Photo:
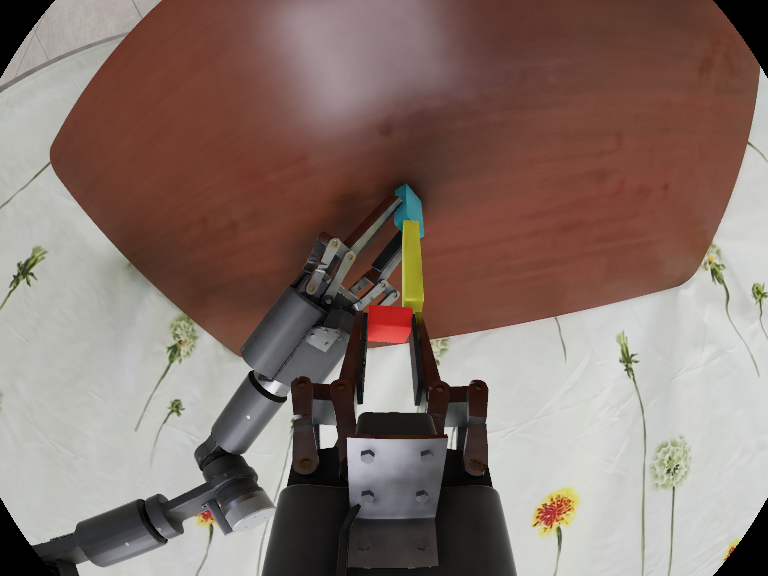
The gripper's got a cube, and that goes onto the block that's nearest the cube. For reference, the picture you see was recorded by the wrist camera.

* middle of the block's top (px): (412,311)
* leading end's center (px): (387,314)
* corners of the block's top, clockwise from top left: (404,299), (424,300), (419,323), (401,322)
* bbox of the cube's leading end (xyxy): [364, 303, 413, 324]
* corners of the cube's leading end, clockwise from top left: (369,303), (413,307), (404,324), (364,321)
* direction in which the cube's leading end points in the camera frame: [0.02, -0.86, 0.51]
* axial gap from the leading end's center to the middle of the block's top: 3.0 mm
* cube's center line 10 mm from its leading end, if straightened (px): (387,326)
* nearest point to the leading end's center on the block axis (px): (412,315)
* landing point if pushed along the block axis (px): (388,311)
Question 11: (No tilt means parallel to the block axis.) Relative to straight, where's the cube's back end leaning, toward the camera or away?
It's leaning away from the camera.
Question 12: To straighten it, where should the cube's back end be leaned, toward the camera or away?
It should be leaned toward the camera.
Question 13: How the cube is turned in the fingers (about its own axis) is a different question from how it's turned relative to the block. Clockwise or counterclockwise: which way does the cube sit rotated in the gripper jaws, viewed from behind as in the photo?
Clockwise
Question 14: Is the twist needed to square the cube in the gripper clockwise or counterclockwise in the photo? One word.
counterclockwise
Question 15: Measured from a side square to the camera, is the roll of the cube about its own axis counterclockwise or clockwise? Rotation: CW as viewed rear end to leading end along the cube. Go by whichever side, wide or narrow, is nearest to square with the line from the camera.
clockwise
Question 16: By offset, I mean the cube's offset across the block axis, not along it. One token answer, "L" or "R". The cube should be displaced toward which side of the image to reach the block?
R
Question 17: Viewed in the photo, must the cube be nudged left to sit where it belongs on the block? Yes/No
No
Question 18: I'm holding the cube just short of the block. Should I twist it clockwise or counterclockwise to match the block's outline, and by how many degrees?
Counterclockwise, 8 degrees.
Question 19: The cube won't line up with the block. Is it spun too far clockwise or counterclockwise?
It's spun 8° too far clockwise.
